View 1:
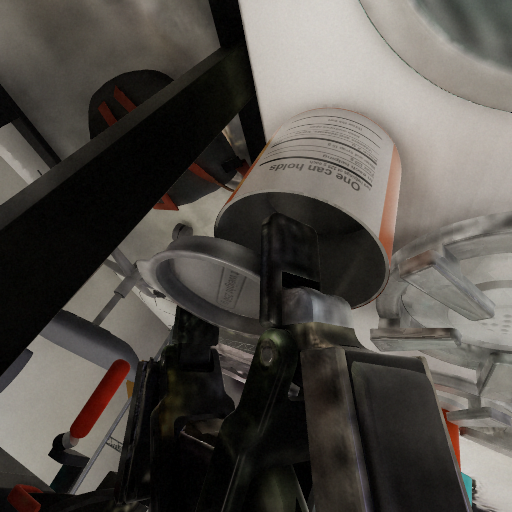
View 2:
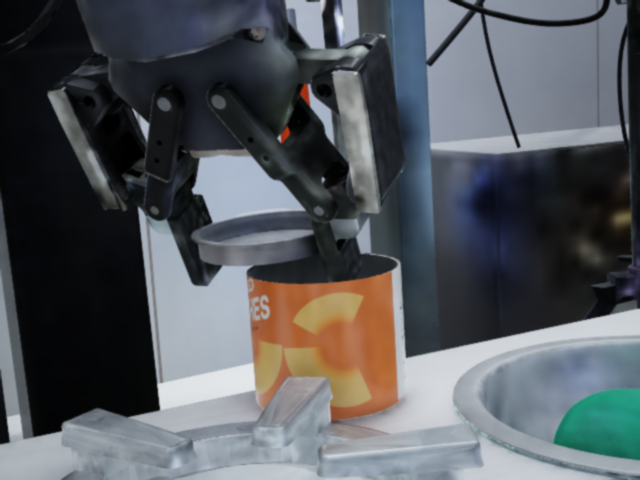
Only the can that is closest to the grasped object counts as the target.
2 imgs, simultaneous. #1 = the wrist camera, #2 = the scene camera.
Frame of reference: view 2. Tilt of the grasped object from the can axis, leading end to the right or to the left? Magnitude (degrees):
Right, 3°
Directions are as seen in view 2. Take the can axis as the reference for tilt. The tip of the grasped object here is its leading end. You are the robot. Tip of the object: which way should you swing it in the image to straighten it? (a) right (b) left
b
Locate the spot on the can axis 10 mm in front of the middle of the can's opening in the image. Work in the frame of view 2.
(321, 244)
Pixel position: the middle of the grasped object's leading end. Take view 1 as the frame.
(231, 283)
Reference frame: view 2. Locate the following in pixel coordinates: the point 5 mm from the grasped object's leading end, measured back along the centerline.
(267, 236)
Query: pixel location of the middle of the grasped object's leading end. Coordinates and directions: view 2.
(269, 247)
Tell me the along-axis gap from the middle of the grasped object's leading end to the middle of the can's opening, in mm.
7 mm
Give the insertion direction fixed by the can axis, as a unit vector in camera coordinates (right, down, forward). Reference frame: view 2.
[0.06, 0.98, 0.17]
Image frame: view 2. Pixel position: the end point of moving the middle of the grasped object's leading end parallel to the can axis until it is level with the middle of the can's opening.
(270, 262)
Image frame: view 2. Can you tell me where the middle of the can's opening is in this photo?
(323, 267)
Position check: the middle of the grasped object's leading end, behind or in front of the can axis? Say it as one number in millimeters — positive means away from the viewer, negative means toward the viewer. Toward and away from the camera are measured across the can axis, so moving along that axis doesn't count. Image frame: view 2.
19
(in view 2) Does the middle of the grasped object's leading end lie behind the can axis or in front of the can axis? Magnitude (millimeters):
Behind, 19 mm
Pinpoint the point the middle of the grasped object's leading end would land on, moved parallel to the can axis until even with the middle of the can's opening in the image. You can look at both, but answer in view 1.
(237, 271)
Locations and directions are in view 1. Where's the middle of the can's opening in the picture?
(293, 261)
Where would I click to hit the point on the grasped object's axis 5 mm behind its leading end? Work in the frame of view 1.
(227, 293)
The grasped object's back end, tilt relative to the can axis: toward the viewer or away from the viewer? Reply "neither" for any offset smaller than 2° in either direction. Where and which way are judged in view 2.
Toward
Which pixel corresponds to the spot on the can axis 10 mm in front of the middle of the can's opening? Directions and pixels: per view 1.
(284, 283)
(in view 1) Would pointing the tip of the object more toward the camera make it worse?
Yes
